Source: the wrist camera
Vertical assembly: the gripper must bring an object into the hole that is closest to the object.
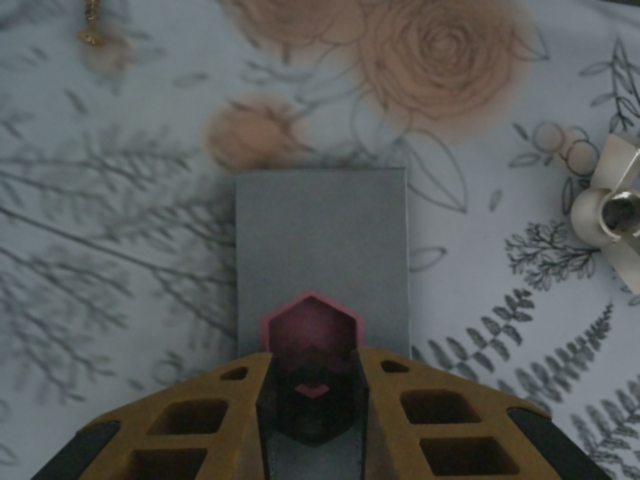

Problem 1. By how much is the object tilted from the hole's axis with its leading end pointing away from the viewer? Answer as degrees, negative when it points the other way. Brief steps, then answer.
If it were straight, the object would be seen about 18° from end-on
It's seen about 25° from end-on
Its back end leans 25 - 18 = 7° away from the viewer, so its leading end points toward the viewer
Final answer: -7

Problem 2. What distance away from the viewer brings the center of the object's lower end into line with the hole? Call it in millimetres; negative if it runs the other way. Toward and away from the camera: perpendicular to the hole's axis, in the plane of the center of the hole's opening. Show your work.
Leading end at (313, 384), hole at (312, 347)
Gap along the axis ≈ 1.2 mm
Pushed straight in, it lands at (313, 382)
Its miss has a component of 35.2 px away from the viewer
Scale that way ≈ 4.21 px/mm
Offset = 35.2 / 4.21 = 8.4 mm
Final answer: -8.4

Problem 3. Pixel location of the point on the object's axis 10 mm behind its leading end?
(312, 405)

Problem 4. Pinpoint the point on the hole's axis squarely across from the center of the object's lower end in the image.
(312, 348)
